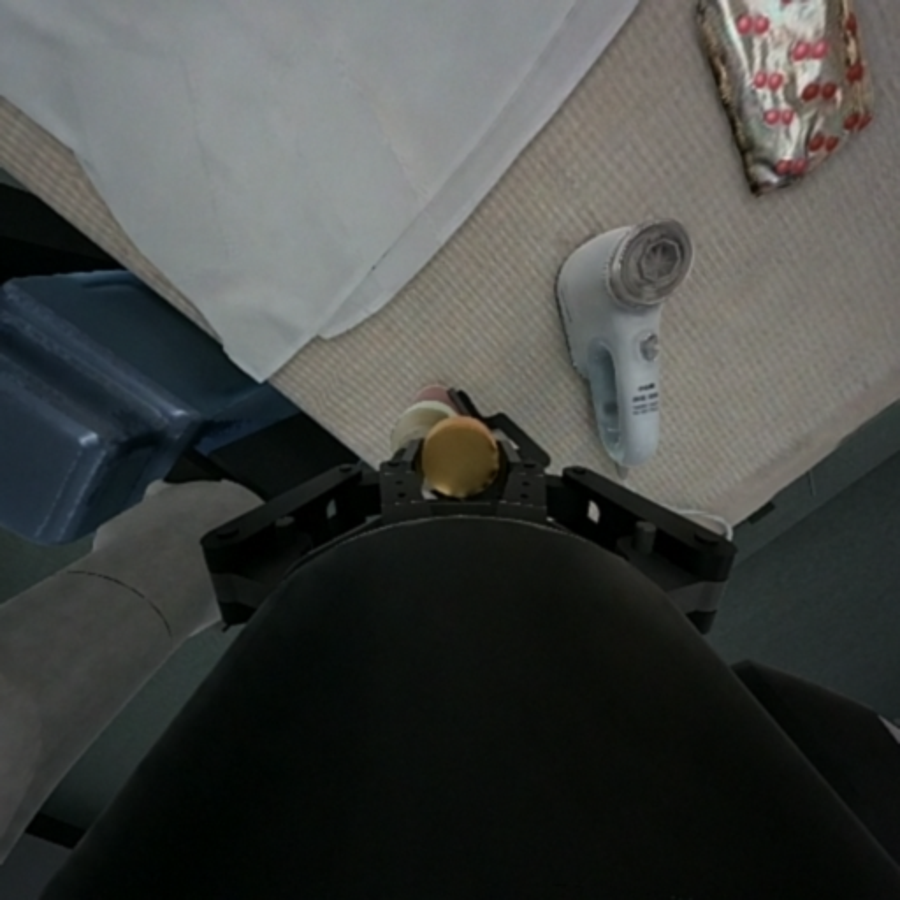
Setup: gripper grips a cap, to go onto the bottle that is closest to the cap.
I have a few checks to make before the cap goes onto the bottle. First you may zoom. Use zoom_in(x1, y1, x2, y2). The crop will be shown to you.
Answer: zoom_in(310, 340, 570, 600)
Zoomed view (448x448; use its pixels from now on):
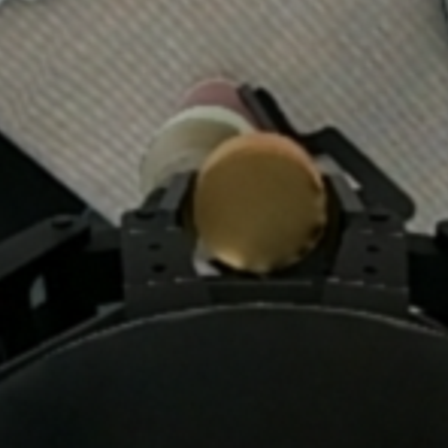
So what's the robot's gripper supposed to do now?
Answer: Shift the cap 20.3 mm left and 14.6 mm farther from the camera. Then guide it straight on.
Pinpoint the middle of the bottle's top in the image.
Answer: (194, 218)
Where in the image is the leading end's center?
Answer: (259, 192)
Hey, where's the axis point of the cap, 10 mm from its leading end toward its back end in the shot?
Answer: (259, 202)
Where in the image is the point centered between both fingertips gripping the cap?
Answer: (259, 208)
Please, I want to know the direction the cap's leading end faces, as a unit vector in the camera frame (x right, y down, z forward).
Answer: [0.02, -0.31, 0.95]
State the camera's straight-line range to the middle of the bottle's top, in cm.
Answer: 18.7 cm
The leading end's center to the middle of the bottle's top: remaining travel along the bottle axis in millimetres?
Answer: Can't tell exactly at this size: about 0 to 17 mm. A closer look would help.
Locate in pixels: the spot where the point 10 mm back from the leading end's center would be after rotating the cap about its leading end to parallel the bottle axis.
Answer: (259, 203)
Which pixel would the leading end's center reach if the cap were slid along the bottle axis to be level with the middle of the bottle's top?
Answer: (258, 186)
